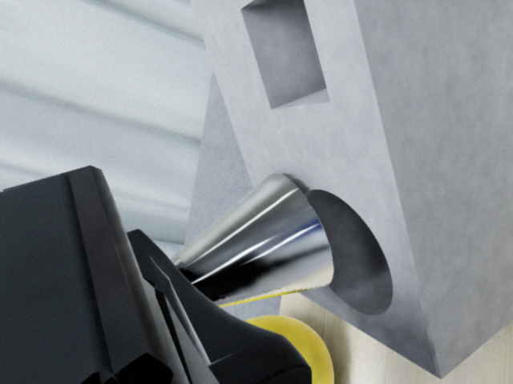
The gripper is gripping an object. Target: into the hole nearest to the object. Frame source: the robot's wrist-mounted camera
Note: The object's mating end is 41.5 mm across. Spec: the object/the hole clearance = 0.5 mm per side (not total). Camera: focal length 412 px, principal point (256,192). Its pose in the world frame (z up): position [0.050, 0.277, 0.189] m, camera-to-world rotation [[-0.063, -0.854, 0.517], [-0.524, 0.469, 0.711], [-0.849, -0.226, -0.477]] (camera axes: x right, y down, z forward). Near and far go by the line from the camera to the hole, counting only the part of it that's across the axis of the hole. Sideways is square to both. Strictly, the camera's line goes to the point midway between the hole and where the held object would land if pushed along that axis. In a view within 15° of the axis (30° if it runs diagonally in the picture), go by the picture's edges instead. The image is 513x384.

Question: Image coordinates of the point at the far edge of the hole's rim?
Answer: (313,264)
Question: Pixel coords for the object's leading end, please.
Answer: (296,230)
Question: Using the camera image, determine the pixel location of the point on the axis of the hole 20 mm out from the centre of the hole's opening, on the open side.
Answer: (286,283)
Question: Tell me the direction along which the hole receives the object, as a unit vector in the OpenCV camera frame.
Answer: [0.84, -0.39, 0.38]
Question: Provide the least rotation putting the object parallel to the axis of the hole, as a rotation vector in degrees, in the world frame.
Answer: [3, -2, 2]
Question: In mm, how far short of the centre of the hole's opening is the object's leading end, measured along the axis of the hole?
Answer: 3 mm
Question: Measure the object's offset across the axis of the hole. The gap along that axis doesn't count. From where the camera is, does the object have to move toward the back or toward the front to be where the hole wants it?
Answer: front
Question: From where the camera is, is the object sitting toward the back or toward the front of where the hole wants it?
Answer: back
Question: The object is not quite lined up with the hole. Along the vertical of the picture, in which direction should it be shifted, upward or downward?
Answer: Downward
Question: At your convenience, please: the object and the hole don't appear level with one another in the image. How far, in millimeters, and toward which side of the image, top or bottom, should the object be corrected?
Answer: Toward the bottom, 13 mm
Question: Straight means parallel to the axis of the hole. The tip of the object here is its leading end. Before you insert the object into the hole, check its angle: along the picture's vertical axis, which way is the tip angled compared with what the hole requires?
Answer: Down
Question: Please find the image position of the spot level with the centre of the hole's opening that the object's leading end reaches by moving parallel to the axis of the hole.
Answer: (304,225)
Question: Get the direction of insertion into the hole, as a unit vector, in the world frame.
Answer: [0.48, -0.36, -0.80]
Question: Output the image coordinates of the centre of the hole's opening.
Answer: (339,252)
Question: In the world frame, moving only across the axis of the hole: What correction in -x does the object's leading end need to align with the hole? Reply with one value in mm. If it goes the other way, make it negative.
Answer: 14
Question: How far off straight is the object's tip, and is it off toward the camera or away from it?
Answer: 4°, toward the camera
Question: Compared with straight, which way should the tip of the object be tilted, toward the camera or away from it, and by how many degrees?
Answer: Away from the camera, 4°
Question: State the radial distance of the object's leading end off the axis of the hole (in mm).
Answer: 18
